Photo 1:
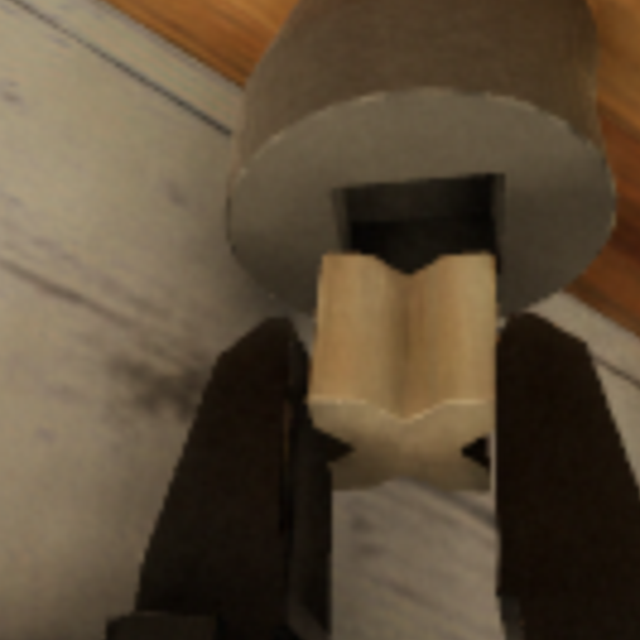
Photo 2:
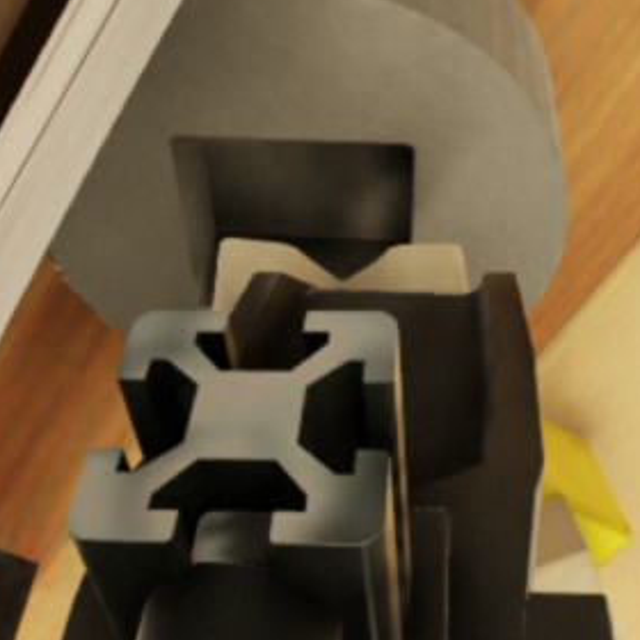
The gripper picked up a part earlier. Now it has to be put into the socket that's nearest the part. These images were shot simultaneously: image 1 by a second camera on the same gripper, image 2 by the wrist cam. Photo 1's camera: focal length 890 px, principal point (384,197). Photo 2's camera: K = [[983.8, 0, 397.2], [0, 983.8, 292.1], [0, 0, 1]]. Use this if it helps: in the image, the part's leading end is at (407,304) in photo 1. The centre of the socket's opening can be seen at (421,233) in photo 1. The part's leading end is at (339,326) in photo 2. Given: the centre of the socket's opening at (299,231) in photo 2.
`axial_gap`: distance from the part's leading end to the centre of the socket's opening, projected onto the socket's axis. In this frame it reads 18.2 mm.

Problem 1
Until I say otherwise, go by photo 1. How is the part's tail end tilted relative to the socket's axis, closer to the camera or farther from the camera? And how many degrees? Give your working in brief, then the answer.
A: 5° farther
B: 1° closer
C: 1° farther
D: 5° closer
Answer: Leading end at (407,304)
20 mm back along its center line: (405,420)
If it were straight, that would be at (414,426)
The difference has a component of 5.6 px closer to the camera
At about 3.24 px/mm, that's 5.6 / 3.24 = 1.7 mm
Its tail end leans asin(1.7 / 20) = 5° that way, so its leading end points farther from the camera
Answer: D

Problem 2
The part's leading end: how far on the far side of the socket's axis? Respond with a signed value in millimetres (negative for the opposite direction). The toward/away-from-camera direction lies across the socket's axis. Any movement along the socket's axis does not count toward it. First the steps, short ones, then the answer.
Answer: Photo 1: leading end at (407,304), socket at (421,233)
Photo 2: leading end at (339,326), socket at (299,231)
Let g be the gap along the axis, d the offset away from photo 1's camera, and s the offset to the right in photo 1
s ≈ -2.8 mm
In photo 1 it looks 10.7 mm out along the axis: 0.79 g + 0.61 d + 0.01 s = 10.7
In photo 2 it looks 5.7 mm across the axis (right is positive): -0.99 d + 0.13 s = 5.7
Solving: g = 18.3 mm, d = -6.1 mm
Answer: -6.1

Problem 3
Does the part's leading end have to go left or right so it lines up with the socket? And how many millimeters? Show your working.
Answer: Leading end at (407,304), socket at (421,233)
Gap along the axis ≈ 18.2 mm
Pushed straight in, it lands at (402,212)
Its miss has a component of 16.9 px left
Scale that way ≈ 5.94 px/mm
Offset = 16.9 / 5.94 = 2.8 mm
Answer: Right, 2.8 mm

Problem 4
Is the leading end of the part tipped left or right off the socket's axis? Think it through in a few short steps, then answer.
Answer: Leading end at (407,304)
20 mm back along its center line: (405,420)
If it were straight, that would be at (414,426)
The difference has a component of 8.9 px left
At about 7.26 px/mm, that's 8.9 / 7.26 = 1.2 mm
Its tail end leans asin(1.2 / 20) = 3° that way, so its leading end points right
Answer: Right

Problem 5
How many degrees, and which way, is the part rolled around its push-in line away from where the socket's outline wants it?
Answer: 3° clockwise.

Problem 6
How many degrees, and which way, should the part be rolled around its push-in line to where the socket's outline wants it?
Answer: 3° counterclockwise.
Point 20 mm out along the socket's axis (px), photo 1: (428,334)
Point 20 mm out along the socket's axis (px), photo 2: (281,353)
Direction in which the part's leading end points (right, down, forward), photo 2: [-0.06, -0.67, 0.74]
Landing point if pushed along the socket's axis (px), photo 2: (348,217)

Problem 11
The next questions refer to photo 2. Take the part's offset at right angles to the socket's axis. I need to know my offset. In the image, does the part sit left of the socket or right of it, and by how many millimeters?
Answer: Right of it, 5.9 mm

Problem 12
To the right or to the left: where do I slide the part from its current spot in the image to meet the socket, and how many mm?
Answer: To the left, 5.9 mm
